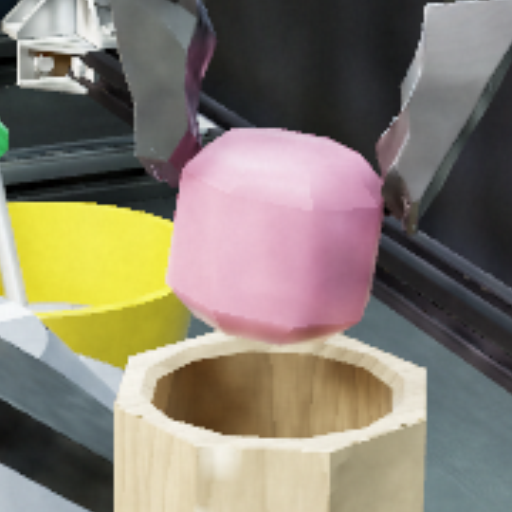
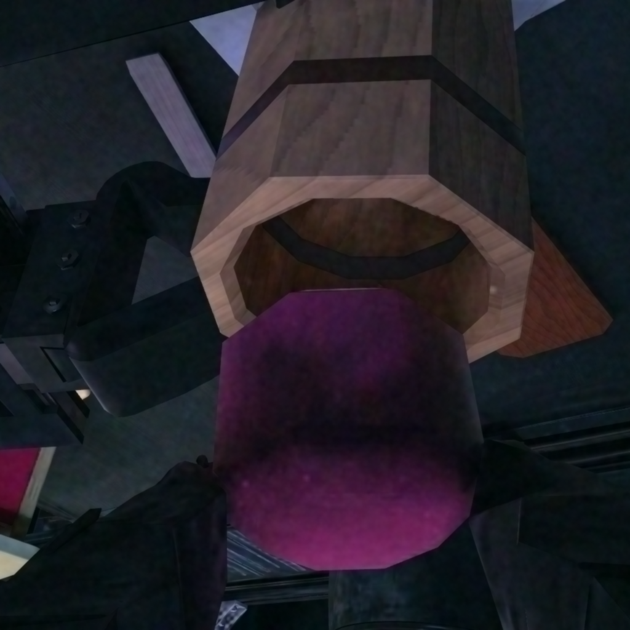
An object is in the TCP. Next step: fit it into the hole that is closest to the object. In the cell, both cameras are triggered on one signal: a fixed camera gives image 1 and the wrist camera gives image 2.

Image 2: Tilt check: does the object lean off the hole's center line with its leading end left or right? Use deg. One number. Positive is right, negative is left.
-7.4
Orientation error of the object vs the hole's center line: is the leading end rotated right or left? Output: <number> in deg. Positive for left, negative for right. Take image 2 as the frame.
7.4
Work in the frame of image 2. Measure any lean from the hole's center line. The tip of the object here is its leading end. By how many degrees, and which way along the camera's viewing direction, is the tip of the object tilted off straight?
4.5° away from the camera
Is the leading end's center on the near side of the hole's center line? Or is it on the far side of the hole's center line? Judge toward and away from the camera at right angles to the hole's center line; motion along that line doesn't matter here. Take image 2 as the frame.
Near side
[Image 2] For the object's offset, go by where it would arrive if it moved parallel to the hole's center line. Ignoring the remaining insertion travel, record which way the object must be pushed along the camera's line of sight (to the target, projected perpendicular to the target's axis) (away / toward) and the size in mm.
Away, 2 mm
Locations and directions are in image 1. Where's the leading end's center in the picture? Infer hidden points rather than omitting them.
[263, 321]
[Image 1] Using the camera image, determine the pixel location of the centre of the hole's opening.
[274, 386]
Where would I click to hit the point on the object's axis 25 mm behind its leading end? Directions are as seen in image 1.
[291, 147]
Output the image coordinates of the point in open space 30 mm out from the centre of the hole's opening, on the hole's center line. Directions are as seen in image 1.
[276, 178]
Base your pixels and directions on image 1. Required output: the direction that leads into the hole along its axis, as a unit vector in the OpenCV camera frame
[0.00, 0.97, 0.23]
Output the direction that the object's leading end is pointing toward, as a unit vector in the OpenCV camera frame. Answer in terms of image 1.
[-0.15, 0.97, 0.18]
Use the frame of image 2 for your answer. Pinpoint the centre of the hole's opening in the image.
[361, 296]
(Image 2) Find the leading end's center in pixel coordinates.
[340, 338]
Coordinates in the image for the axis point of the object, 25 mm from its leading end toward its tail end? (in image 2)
[351, 534]
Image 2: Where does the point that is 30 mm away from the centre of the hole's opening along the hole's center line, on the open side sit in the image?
[340, 517]
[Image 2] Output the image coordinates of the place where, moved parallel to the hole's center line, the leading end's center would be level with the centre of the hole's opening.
[346, 284]
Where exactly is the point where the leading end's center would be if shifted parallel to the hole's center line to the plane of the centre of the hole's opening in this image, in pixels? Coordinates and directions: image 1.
[262, 379]
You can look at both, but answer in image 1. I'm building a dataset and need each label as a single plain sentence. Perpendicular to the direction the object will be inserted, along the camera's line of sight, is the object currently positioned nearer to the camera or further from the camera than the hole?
It is positioned further from the camera.
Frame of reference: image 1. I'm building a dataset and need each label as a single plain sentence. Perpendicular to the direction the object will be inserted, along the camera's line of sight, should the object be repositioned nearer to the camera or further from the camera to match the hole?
It should be repositioned nearer to the camera.
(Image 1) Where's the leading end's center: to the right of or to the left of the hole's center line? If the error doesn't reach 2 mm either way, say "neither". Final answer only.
neither
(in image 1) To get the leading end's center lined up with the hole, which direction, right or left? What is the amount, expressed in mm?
Right, 2 mm
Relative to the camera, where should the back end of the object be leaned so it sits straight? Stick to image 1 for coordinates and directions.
Toward the camera
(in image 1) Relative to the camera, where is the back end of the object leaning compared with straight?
Away from the camera
